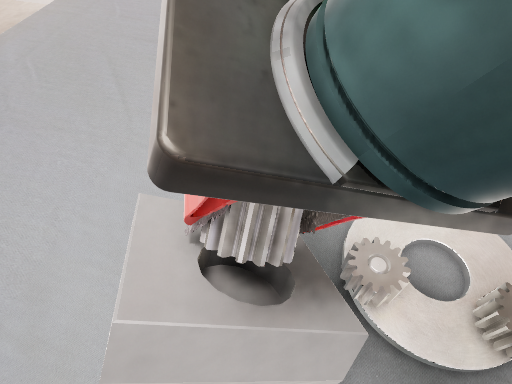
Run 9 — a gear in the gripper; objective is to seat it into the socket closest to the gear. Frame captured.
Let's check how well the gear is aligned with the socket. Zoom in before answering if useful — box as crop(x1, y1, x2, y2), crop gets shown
crop(130, 150, 310, 330)
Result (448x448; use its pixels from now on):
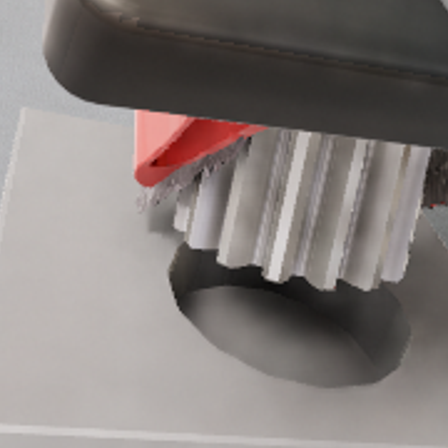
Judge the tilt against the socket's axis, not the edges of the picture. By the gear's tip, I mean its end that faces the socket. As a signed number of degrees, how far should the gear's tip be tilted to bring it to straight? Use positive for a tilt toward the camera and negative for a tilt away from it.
-11°
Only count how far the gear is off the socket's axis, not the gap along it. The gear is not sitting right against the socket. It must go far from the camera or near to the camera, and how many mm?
Near to the camera, by 1.5 mm.
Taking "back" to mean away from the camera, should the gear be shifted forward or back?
forward
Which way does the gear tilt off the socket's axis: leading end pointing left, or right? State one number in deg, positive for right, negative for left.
+8
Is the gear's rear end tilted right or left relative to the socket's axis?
left
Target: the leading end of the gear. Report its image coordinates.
(290, 242)
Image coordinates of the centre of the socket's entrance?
(292, 296)
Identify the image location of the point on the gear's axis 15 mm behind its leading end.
(307, 162)
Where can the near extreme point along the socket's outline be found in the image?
(265, 374)
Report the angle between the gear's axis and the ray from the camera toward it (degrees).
72
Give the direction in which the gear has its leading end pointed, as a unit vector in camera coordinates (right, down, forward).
[-0.21, 0.97, 0.14]
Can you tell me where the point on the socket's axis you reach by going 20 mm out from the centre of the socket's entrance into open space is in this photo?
(327, 202)
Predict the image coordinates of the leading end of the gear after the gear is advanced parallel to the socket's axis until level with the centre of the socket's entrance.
(275, 284)
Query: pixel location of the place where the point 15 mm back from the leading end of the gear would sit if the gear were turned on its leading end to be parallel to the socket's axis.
(316, 170)
